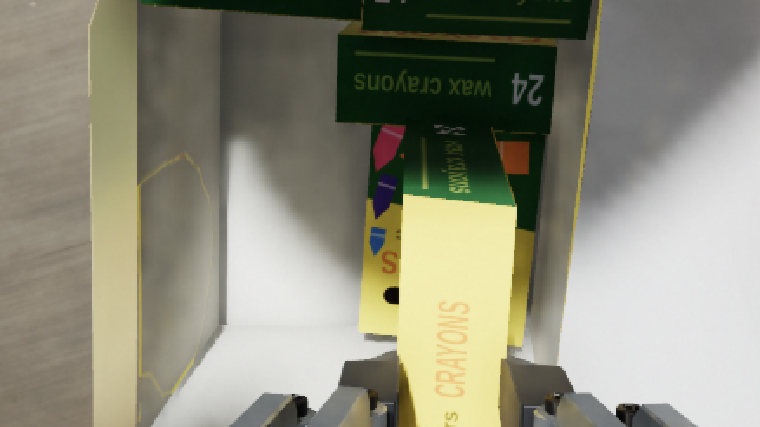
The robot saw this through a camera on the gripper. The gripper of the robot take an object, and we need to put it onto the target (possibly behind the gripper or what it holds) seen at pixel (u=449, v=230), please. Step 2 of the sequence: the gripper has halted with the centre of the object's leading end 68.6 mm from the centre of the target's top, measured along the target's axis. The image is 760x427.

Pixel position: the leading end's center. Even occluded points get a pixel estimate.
(441, 265)
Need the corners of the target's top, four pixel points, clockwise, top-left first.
(372, 107), (548, 122), (521, 346), (356, 331)
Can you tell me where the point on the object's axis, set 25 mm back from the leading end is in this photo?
(440, 301)
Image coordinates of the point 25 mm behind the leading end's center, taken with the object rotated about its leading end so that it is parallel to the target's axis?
(441, 296)
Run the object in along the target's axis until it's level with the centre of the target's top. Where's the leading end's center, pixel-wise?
(442, 201)
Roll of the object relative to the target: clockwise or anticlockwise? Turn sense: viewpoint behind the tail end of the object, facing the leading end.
Anticlockwise
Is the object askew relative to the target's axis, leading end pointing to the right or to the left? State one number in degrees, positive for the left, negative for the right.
-1
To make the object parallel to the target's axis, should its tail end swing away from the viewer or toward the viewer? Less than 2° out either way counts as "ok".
Toward
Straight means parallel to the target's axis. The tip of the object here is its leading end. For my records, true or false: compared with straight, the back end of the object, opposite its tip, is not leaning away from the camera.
False
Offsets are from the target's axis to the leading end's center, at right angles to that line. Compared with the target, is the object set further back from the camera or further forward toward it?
Further forward
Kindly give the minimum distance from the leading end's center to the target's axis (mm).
12.4
